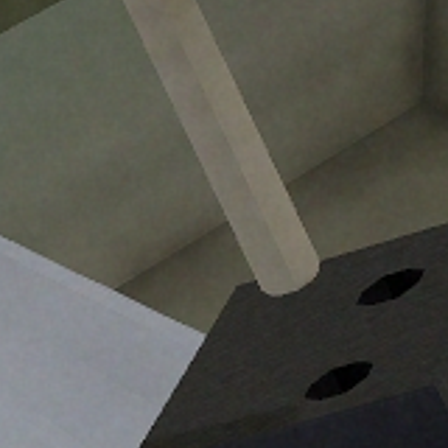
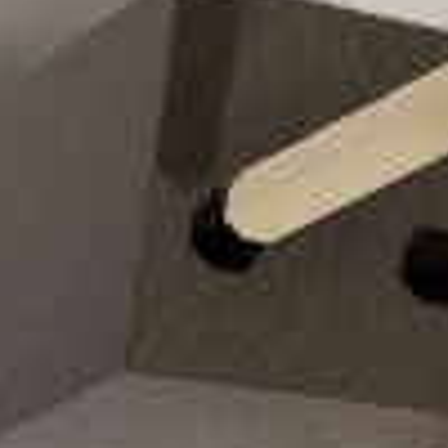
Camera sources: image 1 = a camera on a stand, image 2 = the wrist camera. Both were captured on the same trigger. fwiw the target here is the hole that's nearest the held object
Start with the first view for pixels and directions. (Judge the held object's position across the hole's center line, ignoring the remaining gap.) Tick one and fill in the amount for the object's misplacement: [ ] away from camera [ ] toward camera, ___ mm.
Toward camera, 5.2 mm
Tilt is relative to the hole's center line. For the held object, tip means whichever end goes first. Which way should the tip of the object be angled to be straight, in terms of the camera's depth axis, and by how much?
Away from the camera, 4°
